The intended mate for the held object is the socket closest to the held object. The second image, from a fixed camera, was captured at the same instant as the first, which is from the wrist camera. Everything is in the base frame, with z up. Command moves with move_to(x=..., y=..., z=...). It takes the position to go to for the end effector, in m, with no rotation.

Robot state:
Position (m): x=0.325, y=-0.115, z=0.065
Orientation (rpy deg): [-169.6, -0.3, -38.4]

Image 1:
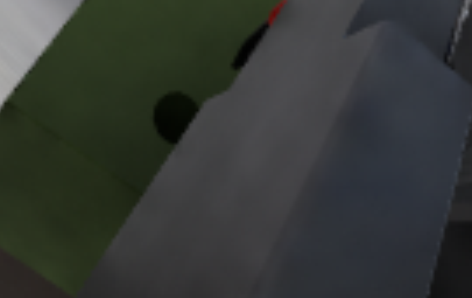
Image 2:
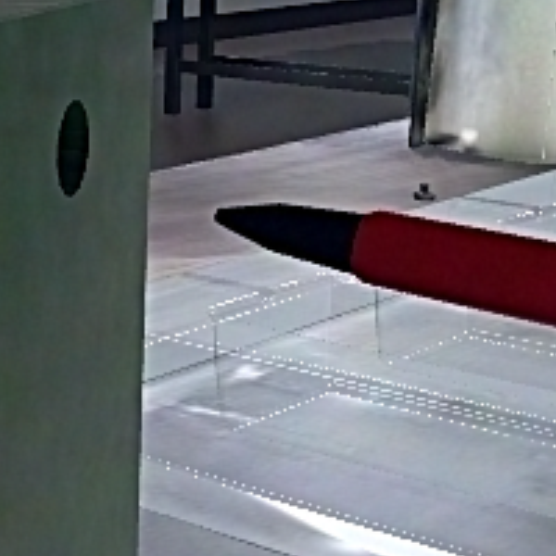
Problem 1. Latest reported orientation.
[-169.6, -0.3, -38.4]

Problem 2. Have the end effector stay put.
move_to(x=0.325, y=-0.115, z=0.065)
